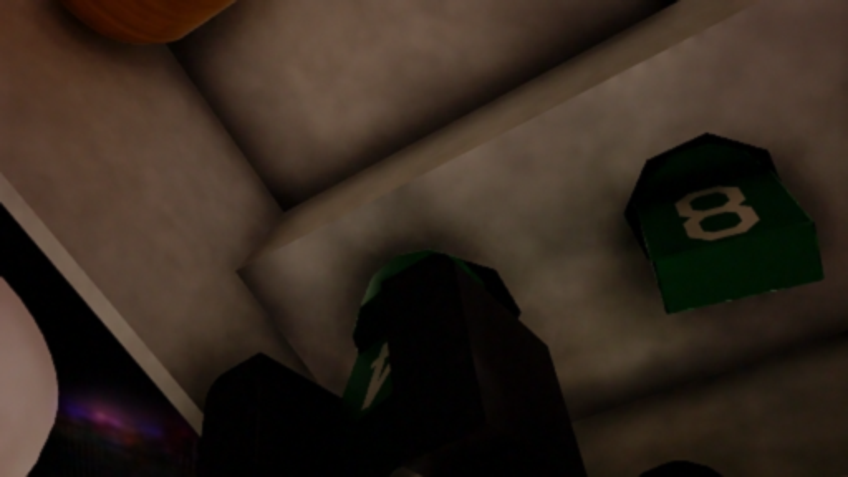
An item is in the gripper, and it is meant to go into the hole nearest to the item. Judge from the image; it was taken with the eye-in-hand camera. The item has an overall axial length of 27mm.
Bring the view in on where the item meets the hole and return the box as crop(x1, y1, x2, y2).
crop(260, 147, 590, 477)
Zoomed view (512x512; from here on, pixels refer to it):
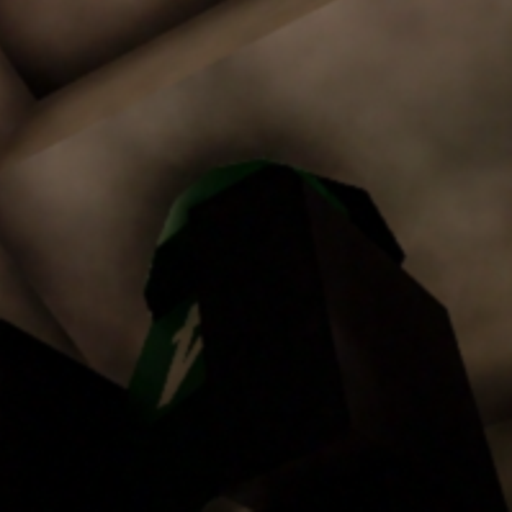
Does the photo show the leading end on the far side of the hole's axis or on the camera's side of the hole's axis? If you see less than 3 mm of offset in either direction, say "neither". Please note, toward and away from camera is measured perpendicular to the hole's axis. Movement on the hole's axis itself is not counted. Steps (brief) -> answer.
Leading end at (264, 233), hole at (298, 259)
Gap along the axis ≈ 3.3 mm
Pushed straight in, it lands at (269, 213)
Its miss has a component of 36.3 px towards the camera
Scale that way ≈ 9.44 px/mm
Offset = 36.3 / 9.44 = 3.8 mm
Answer: Camera's side
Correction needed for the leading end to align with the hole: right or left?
Right
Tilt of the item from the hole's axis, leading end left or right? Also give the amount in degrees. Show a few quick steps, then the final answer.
Leading end at (264, 233)
10 mm back along its center line: (248, 296)
If it were straight, that would be at (245, 298)
The difference has a component of 3.2 px right
At about 12.8 px/mm, that's 3.2 / 12.8 = 0.2 mm
Its back end leans asin(0.2 / 10) = 1° that way, so its leading end points left
Answer: Left, 1°
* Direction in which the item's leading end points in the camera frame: [0.13, -0.42, 0.90]
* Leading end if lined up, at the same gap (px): (294, 279)
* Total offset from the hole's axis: 5.2 mm
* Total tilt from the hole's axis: 2°
